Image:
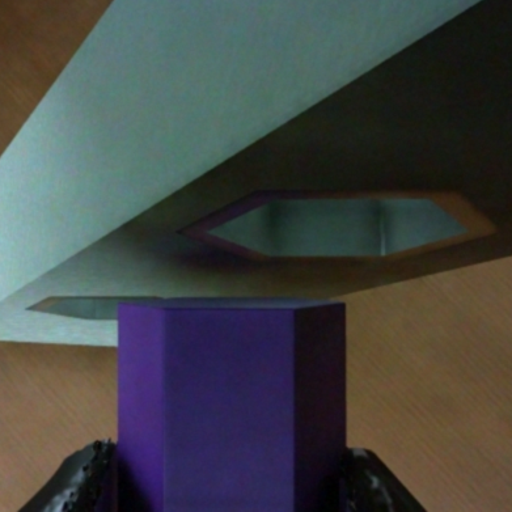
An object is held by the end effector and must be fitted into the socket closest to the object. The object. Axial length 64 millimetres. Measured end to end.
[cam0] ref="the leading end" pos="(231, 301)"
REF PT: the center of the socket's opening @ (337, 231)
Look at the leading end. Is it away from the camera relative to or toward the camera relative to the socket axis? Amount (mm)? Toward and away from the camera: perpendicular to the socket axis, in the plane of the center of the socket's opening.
away, 8.3 mm

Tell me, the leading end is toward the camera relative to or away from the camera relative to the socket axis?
away

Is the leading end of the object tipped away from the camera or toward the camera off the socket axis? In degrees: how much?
toward, 12°

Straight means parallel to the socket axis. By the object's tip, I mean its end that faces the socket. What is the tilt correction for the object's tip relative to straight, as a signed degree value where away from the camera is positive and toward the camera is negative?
+12°

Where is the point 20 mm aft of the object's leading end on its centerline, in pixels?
(231, 461)

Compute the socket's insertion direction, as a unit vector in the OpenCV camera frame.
[0.00, -0.98, 0.22]

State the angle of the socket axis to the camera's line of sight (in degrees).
76°

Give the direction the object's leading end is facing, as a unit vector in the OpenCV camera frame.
[0.00, -1.00, 0.01]

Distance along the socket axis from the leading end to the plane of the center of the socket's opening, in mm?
6.7 mm

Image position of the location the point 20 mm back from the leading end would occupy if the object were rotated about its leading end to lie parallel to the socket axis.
(230, 467)

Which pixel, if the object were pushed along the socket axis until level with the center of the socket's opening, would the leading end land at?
(231, 249)
